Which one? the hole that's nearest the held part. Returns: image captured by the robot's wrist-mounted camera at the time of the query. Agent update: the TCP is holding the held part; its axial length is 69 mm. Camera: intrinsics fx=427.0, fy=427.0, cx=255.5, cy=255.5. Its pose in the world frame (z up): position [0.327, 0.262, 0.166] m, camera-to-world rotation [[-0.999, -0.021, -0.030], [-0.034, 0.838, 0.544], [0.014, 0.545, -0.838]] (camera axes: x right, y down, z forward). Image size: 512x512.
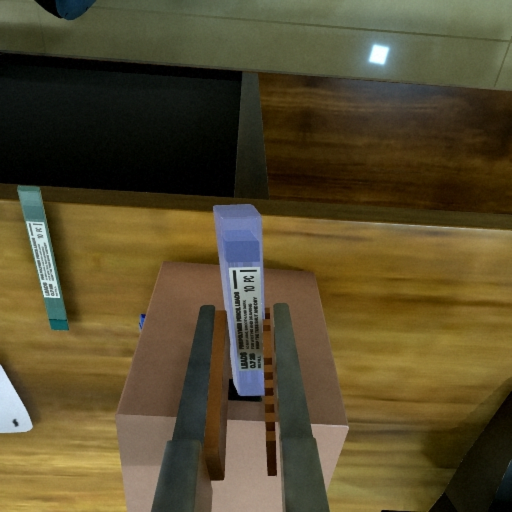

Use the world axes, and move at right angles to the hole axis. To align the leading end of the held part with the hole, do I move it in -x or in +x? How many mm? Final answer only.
+x, 3.0 mm
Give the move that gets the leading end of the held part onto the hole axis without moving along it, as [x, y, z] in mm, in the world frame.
[3.0, -0.2, -2.8]
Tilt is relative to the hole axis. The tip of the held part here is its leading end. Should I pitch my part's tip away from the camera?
No.
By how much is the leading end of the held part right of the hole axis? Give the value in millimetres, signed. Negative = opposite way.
3.2
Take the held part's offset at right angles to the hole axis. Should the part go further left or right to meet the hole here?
left
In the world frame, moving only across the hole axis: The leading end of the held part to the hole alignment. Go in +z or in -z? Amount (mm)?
-z, 2.8 mm
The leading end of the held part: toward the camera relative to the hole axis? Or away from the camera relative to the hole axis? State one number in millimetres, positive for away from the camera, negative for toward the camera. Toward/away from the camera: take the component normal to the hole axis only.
-2.5
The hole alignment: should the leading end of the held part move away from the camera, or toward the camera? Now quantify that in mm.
Away, 2.5 mm
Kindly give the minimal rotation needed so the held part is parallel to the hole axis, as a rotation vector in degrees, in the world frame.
[7, 0, -8]
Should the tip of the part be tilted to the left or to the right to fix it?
The tip should be tilted to the left.
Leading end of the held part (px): (250,388)
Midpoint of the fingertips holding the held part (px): (245,325)
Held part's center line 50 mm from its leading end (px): (241,273)
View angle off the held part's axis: 32°
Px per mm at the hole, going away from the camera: 2.5
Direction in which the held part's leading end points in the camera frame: [0.03, 0.76, 0.65]
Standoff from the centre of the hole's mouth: 4.2 mm
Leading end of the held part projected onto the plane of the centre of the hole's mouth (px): (248,397)
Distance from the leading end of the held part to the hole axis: 4.1 mm
